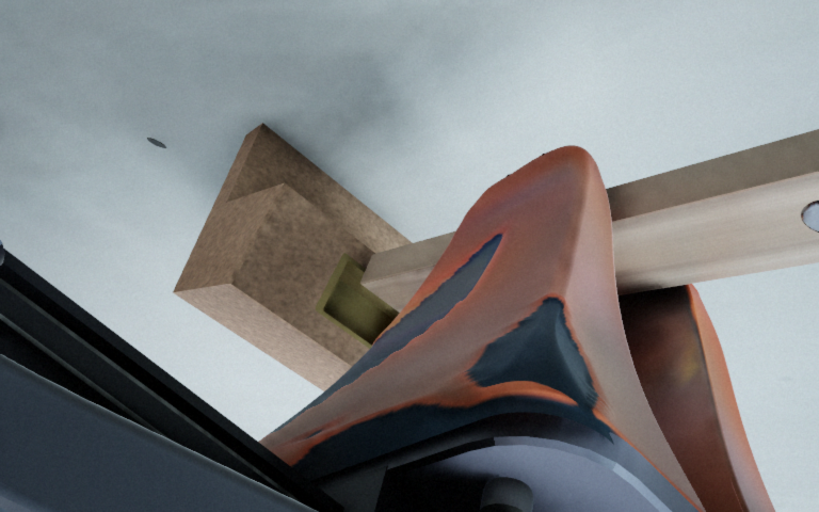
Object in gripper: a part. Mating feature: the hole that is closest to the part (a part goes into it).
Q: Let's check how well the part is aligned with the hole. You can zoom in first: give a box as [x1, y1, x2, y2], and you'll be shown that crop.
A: [270, 240, 510, 480]
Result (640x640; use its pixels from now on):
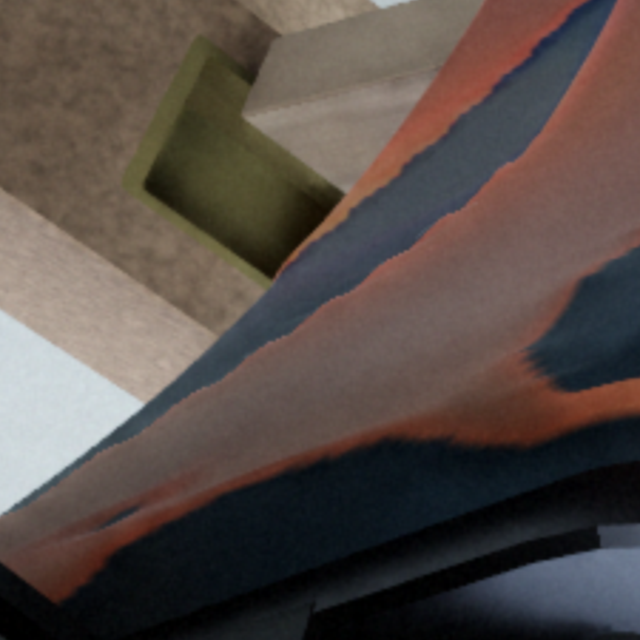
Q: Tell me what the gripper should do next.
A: Tilt the part's back end 4° down in the image and 3° toward the camera, pivoting on its leading end. Shift the part 4.2 mm down in the image and 4.5 mm toward the camera. Then slide it straight in.
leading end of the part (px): (337, 138)
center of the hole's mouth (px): (281, 197)
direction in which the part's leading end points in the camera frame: [-0.63, 0.17, 0.76]
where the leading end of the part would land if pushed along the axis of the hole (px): (323, 139)
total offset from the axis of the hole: 6.1 mm
